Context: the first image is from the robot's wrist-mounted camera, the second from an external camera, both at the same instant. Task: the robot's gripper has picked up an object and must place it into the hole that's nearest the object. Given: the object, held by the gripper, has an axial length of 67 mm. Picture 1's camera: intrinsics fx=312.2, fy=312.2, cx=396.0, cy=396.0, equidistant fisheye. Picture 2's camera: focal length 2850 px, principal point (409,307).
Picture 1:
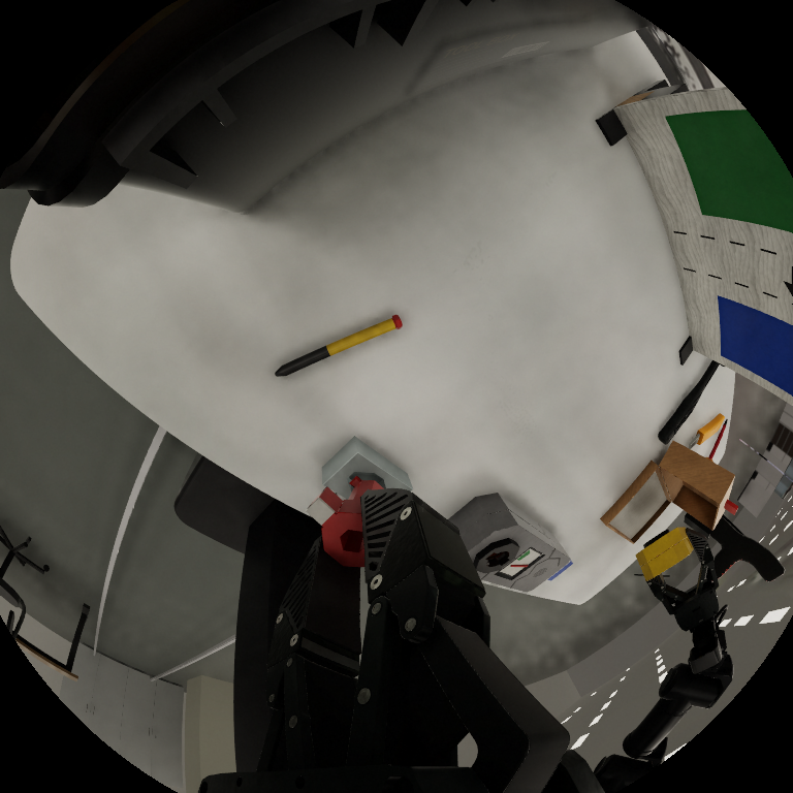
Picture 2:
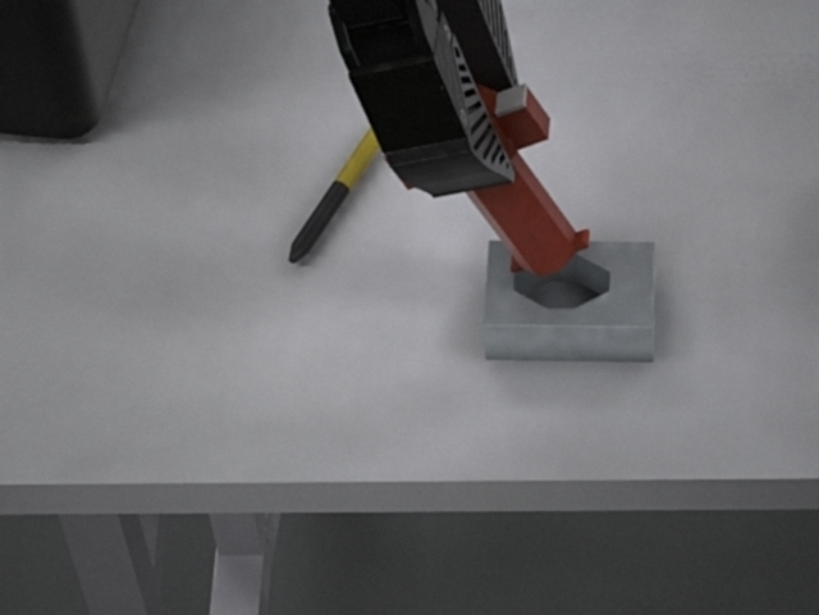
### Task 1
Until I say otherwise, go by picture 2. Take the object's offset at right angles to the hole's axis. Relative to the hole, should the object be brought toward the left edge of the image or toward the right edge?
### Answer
It should be brought toward the right edge.

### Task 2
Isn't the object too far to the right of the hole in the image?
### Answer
No

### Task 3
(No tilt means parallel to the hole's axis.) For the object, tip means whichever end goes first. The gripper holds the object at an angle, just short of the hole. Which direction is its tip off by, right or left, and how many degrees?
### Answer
Right, 26 degrees

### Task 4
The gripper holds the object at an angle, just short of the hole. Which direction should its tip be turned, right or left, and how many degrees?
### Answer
Left, 26 degrees

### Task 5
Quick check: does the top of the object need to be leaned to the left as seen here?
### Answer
No.

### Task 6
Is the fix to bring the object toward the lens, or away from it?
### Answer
Toward the lens, 2.6 mm.

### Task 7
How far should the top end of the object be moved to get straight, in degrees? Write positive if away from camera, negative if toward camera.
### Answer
-9°

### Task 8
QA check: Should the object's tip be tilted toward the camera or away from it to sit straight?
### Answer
The tip should be tilted 9° away from the camera.
